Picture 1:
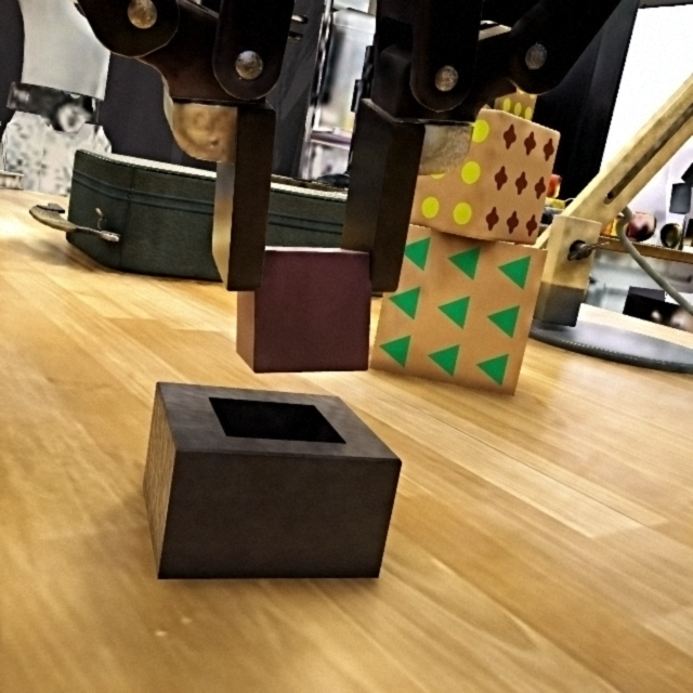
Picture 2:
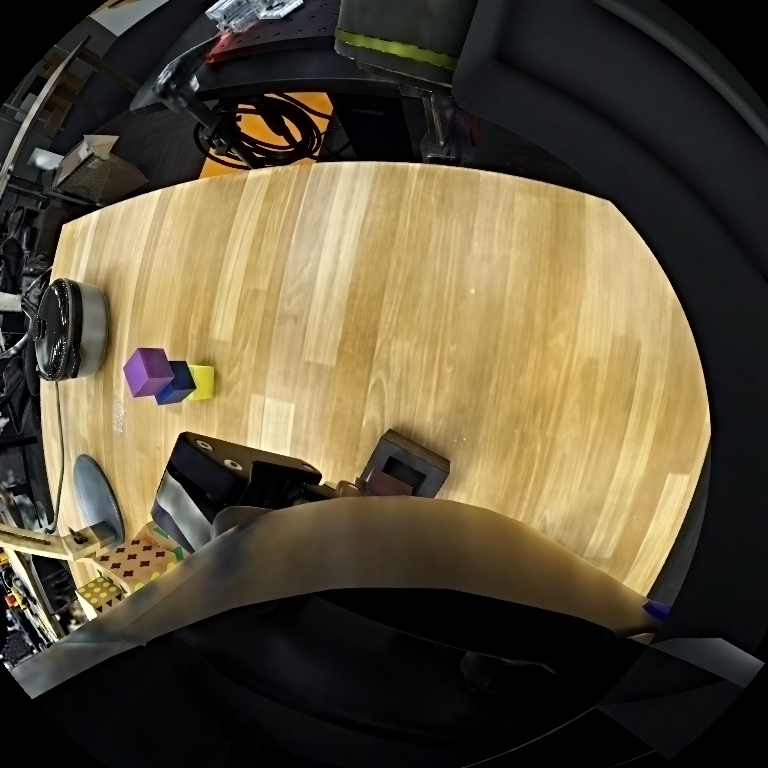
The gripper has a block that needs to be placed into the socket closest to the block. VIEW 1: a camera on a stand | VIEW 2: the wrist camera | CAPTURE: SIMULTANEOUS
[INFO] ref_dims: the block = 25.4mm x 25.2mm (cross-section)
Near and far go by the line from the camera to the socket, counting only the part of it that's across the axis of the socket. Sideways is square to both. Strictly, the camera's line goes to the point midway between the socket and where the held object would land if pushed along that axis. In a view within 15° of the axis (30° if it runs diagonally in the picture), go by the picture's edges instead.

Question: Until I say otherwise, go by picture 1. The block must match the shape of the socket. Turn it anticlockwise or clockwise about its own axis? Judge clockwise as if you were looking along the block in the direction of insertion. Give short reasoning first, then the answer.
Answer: Across its leading end, its midline runs from (244, 362) to (352, 361)
Matched to the socket, that would run from (244, 363) to (351, 360)
So it's rolled about 2° clockwise
Answer: Anticlockwise

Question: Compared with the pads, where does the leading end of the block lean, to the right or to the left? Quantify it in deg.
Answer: 0°

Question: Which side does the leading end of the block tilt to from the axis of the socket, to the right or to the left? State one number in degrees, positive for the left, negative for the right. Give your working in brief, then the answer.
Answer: Leading end at (299, 361)
20 mm back along its center line: (301, 274)
If it were straight, that would be at (313, 276)
The difference has a component of 12.3 px to the left
At about 4.45 px/mm, that's 12.3 / 4.45 = 2.8 mm
Its tail end leans asin(2.8 / 20) = 8° that way, so its leading end points to the right
Answer: -8

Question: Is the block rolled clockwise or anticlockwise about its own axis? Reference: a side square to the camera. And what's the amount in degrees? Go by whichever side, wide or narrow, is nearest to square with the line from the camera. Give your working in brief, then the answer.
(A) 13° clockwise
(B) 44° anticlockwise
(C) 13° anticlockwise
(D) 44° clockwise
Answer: Across its leading end, its midline runs from (244, 362) to (352, 361)
Square to the camera, that would run from (243, 360) to (354, 363)
So it's rolled about 13° anticlockwise
Answer: C

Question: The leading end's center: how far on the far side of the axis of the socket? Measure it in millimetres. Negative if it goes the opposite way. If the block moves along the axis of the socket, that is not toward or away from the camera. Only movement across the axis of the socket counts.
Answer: 6.5

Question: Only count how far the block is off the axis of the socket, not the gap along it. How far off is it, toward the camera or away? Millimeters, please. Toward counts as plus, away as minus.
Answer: -6.5 mm
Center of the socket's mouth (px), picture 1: (274, 419)
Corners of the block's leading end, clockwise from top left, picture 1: (235, 353), (337, 351), (368, 371), (253, 373)
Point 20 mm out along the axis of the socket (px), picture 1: (288, 333)
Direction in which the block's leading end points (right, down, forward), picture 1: [-0.04, 0.99, 0.16]
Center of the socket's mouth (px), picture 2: (398, 482)
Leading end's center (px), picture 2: (383, 493)
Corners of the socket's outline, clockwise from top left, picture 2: (389, 455), (427, 476), (407, 509), (370, 489)
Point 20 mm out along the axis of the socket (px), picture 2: (392, 495)
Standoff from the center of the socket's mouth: 12.5 mm
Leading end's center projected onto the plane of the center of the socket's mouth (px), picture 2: (387, 485)
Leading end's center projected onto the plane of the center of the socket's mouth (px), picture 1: (290, 413)

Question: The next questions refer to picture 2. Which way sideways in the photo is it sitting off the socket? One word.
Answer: left

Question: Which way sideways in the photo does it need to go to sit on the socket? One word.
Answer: right
